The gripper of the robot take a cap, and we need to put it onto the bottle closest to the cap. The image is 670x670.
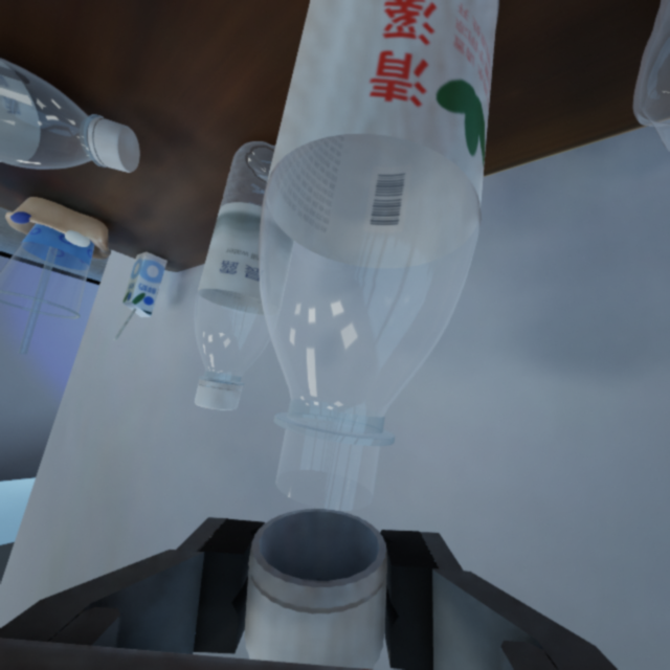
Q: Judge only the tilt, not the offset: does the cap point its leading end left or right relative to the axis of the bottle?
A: left
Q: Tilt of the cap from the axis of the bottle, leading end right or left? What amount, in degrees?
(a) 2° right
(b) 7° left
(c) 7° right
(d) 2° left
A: b
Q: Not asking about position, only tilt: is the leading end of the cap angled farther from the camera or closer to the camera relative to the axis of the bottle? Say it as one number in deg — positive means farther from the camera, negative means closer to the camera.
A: -1
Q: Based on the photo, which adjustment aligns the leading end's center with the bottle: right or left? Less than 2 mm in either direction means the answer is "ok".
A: ok
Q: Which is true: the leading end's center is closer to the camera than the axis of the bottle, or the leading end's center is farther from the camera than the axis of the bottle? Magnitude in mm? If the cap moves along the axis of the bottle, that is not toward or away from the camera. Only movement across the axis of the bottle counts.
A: closer, 7.8 mm
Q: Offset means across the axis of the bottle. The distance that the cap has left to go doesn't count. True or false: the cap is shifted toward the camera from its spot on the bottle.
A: True
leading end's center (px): (319, 538)
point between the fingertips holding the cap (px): (321, 552)
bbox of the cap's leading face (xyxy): [250, 508, 387, 588]
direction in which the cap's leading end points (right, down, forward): [0.05, -0.99, 0.16]
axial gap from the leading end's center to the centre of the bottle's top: 23.0 mm
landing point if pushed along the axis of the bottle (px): (336, 437)
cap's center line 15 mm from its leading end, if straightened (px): (308, 612)
